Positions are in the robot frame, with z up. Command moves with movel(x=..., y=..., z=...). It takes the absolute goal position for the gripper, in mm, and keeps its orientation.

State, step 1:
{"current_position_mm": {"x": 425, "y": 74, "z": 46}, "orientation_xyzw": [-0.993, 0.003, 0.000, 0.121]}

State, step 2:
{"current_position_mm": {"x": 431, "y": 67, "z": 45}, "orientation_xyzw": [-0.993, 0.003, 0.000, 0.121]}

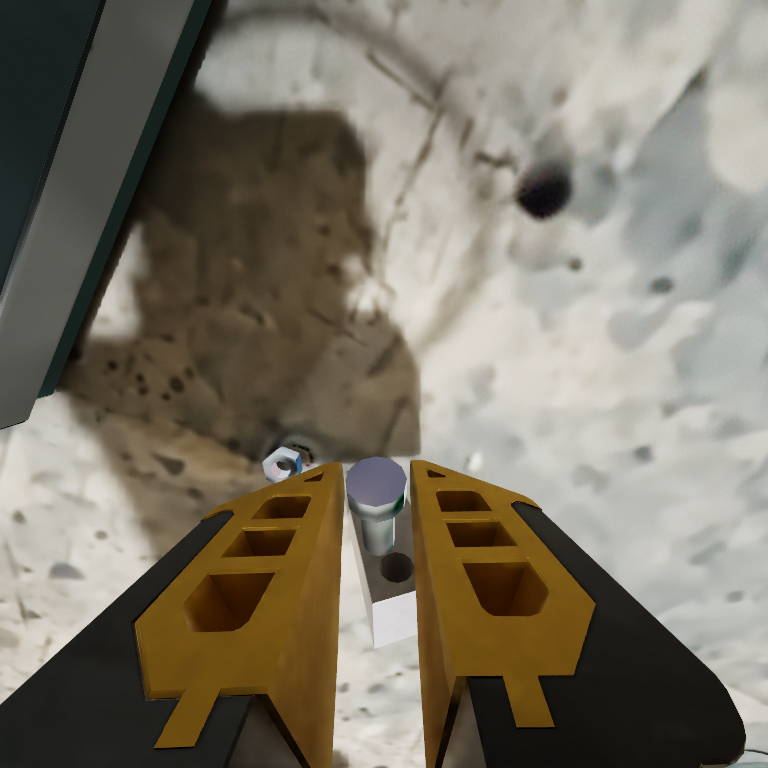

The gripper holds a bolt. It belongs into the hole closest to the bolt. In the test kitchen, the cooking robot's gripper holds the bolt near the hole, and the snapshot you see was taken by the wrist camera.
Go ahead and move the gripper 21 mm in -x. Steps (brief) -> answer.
Now at {"x": 431, "y": 67, "z": 45}
Move by {"x": -21, "y": 0, "z": 0}
x: 431 - 21 = 410
y: 67 + 0 = 67
z: 45 + 0 = 45
Final answer: movel(x=410, y=67, z=45)

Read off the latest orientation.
[-0.993, 0.003, 0.000, 0.121]
